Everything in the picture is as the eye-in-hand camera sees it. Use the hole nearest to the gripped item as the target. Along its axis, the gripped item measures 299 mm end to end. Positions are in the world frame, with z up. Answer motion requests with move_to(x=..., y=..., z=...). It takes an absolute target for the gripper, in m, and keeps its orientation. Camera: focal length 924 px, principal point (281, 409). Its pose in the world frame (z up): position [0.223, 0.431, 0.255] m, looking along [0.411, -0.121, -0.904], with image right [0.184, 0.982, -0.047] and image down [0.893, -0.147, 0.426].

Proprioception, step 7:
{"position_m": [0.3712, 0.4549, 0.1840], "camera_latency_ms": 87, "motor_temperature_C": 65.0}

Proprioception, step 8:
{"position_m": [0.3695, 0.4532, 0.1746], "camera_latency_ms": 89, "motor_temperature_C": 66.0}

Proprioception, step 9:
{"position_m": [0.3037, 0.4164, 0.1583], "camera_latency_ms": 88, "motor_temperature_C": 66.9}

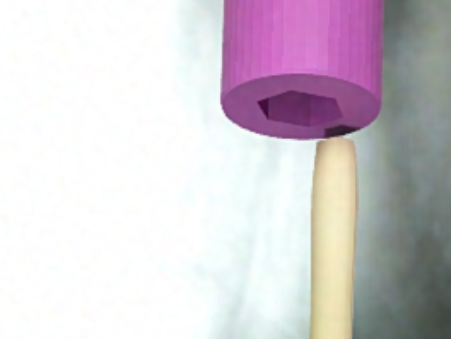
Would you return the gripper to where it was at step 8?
move_to(x=0.3695, y=0.4532, z=0.1746)

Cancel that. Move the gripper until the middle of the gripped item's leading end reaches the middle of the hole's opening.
move_to(x=0.2988, y=0.4122, z=0.1616)
